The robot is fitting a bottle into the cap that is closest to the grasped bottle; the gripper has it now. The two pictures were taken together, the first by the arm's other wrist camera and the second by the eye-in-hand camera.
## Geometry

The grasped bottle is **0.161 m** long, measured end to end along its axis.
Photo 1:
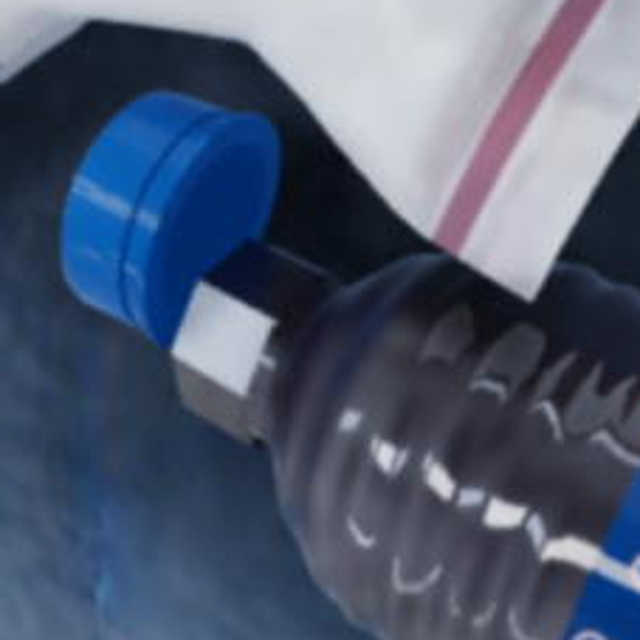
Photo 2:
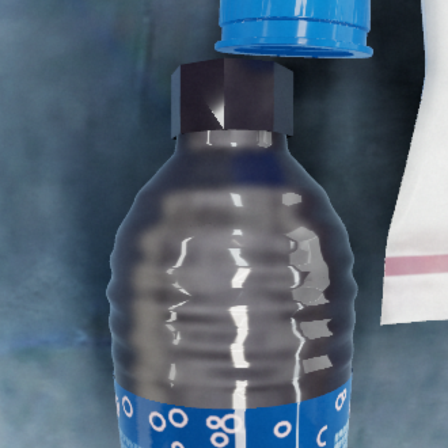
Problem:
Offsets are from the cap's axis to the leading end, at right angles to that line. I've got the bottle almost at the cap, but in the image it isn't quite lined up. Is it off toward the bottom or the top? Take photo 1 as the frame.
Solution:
bottom
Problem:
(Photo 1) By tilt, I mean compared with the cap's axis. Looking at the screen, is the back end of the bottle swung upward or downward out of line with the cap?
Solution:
downward
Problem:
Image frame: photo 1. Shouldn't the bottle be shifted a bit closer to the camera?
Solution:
Yes
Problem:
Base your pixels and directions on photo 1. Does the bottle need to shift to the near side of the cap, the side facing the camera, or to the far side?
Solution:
near
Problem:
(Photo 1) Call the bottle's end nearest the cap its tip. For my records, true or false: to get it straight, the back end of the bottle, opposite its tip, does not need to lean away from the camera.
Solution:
False
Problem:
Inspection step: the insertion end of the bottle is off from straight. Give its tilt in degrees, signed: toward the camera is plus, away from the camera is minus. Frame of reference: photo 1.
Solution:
-10°
